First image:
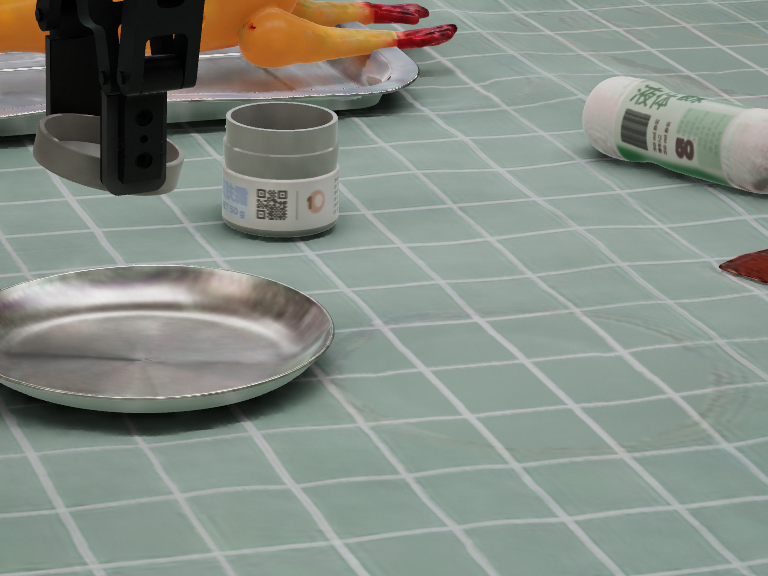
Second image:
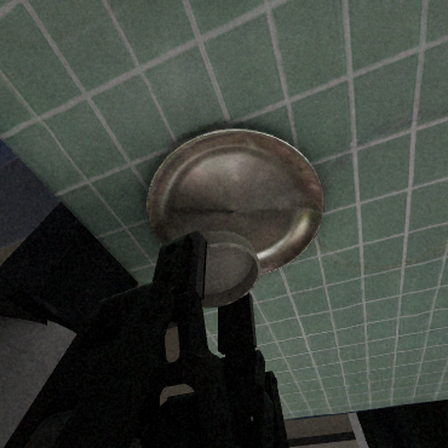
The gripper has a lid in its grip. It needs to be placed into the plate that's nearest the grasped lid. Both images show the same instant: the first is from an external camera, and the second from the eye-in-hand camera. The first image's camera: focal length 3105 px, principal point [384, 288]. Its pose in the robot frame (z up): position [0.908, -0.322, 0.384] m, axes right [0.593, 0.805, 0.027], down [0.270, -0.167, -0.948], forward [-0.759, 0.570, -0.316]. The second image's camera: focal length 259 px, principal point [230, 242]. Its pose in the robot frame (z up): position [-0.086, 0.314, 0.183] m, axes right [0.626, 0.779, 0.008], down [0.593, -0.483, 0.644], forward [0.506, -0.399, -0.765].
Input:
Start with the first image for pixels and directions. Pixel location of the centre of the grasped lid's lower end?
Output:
[104, 169]
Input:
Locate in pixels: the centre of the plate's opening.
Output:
[140, 330]
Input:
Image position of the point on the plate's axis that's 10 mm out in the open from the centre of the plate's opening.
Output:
[140, 304]
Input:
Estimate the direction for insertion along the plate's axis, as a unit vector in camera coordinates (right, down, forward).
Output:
[-0.03, 0.95, 0.32]
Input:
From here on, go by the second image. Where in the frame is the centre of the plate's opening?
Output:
[234, 220]
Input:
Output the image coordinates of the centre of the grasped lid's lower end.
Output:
[213, 265]
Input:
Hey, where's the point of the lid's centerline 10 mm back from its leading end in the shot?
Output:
[216, 277]
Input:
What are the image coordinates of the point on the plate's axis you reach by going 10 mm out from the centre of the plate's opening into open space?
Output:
[234, 228]
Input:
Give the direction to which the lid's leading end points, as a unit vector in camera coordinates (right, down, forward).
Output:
[-0.23, -0.62, 0.75]
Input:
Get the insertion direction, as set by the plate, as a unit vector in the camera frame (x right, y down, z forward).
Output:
[-0.01, -0.64, 0.76]
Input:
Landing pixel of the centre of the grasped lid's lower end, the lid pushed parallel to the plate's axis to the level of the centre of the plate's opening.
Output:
[216, 212]
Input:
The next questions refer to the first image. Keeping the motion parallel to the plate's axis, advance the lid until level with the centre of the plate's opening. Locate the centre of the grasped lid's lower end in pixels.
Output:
[105, 322]
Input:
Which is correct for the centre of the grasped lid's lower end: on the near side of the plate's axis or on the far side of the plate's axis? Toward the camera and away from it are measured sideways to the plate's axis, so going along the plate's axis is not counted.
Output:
far side
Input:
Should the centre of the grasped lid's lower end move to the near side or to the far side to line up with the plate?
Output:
near side
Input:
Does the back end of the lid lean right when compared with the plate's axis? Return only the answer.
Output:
yes
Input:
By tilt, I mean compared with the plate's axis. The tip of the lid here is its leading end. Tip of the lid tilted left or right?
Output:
Left
